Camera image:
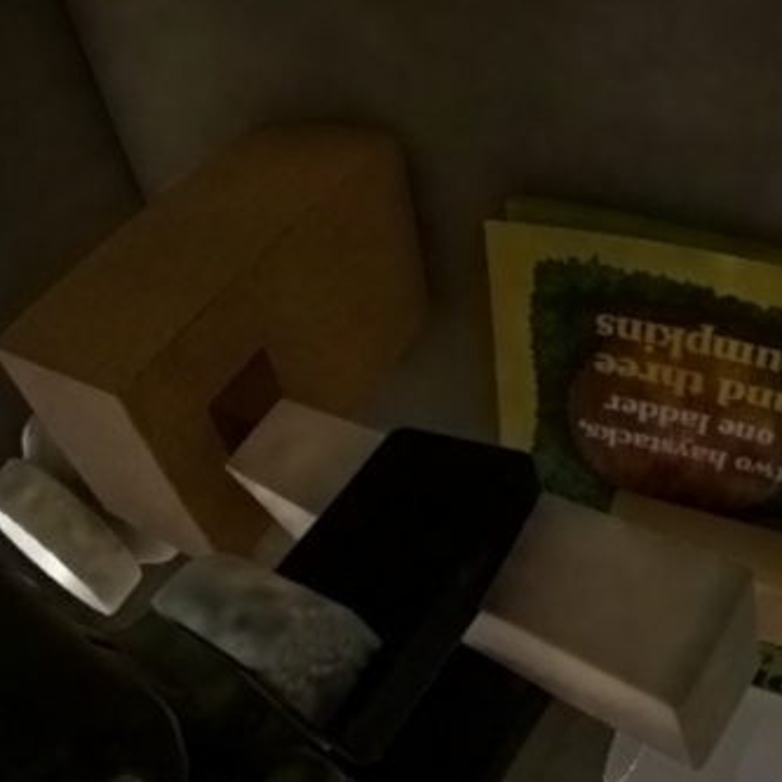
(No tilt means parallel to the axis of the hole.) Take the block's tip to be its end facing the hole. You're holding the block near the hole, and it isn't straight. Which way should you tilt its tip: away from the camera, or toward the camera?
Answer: toward
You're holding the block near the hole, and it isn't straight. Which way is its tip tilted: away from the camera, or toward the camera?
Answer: away
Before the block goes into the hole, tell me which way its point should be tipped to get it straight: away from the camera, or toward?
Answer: Toward
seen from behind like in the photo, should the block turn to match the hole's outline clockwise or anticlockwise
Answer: clockwise
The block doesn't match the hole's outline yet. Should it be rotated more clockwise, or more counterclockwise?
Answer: It should be rotated more clockwise.
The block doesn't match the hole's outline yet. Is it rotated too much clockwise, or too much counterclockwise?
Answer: It's rotated too much counterclockwise.
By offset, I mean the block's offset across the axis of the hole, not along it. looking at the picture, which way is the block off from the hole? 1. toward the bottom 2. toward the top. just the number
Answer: 1
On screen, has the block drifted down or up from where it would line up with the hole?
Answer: Down
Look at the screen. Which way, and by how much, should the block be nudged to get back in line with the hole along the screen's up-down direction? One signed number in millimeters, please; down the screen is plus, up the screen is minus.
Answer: -5.8 mm
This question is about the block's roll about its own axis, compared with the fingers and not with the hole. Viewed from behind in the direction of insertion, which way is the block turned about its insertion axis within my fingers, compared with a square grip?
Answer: Anticlockwise
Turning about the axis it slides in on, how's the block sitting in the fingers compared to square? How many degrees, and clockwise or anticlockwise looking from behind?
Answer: 6.3 degrees anticlockwise
